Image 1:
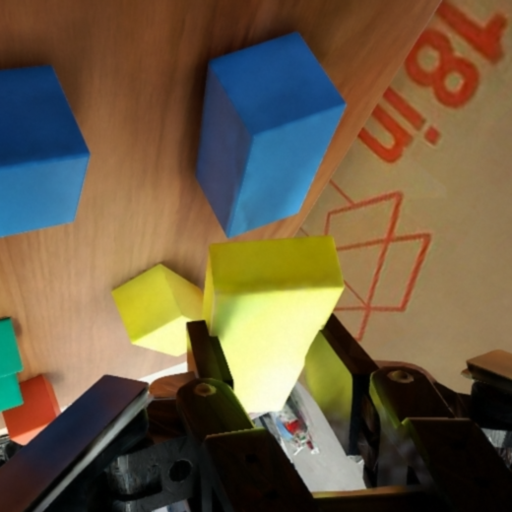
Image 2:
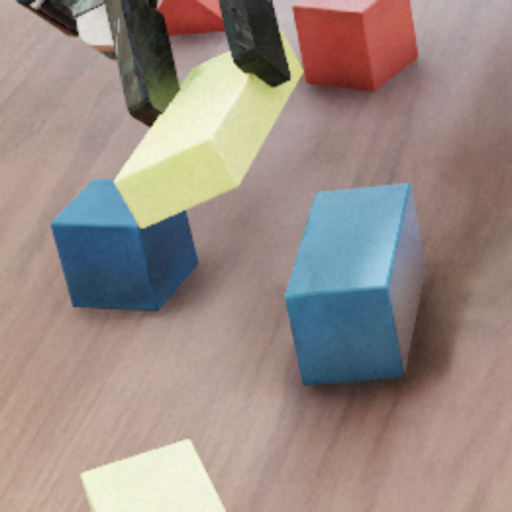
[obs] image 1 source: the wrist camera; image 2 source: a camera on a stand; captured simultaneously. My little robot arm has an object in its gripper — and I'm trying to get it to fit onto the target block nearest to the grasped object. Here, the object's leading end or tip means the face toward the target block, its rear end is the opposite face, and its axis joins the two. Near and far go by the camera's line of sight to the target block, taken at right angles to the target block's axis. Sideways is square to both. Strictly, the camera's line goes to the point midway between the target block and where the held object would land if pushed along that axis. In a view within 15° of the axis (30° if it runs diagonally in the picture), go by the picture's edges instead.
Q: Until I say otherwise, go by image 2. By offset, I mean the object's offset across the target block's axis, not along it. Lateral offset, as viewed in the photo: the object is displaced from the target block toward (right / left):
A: Left
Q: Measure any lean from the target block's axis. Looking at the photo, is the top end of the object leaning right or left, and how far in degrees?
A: Left, 15.9°
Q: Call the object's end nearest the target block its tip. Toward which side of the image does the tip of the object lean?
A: Right
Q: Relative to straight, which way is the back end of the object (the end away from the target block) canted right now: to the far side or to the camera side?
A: Far side
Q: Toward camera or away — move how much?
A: 2.9 mm away from the camera.
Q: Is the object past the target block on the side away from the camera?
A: No
